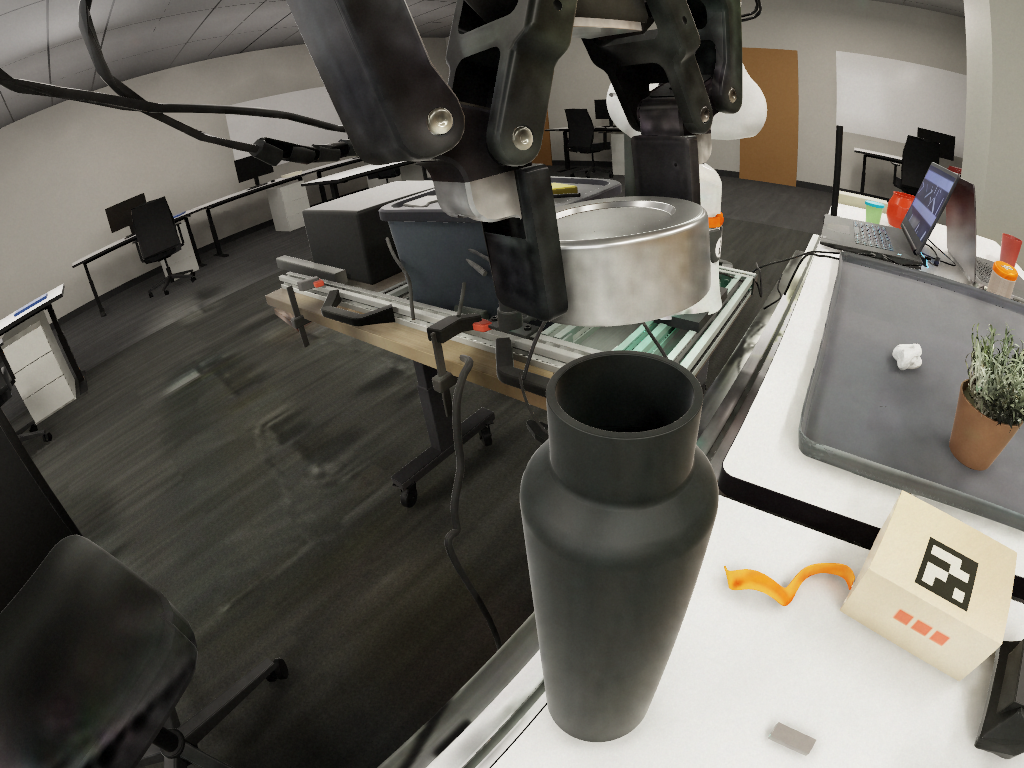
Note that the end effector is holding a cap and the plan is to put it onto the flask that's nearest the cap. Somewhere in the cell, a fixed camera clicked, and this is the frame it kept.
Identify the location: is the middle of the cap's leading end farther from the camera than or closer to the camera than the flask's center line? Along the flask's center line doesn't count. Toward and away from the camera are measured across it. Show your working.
Lower end at (615, 286), flask at (624, 388)
Gap along the axis ≈ 28.8 mm
Pushed straight on, it lands at (615, 370)
Its miss has a component of 18.0 px farther from the camera
Scale that way ≈ 1.71 px/mm
Offset = 18.0 / 1.71 = 10.5 mm
Final answer: farther
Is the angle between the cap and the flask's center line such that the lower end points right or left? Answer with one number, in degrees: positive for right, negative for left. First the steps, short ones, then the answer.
Lower end at (615, 286)
20 mm back along its center line: (607, 220)
If it were straight, that would be at (613, 220)
The difference has a component of 6.7 px left
At about 3.56 px/mm, that's 6.7 / 3.56 = 1.9 mm
Its tail end leans asin(1.9 / 20) = 5° that way, so its lower end points right
Final answer: +5
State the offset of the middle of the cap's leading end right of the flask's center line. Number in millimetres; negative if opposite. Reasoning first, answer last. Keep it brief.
Lower end at (615, 286), flask at (624, 388)
Gap along the axis ≈ 28.8 mm
Pushed straight on, it lands at (615, 370)
Its miss has a component of 9.8 px left
Scale that way ≈ 3.17 px/mm
Offset = 9.8 / 3.17 = 3.1 mm
Final answer: -3.1
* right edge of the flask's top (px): (703, 390)
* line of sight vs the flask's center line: 57°
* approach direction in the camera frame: [0.10, 0.84, 0.53]
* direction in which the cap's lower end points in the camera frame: [0.19, 0.85, 0.50]
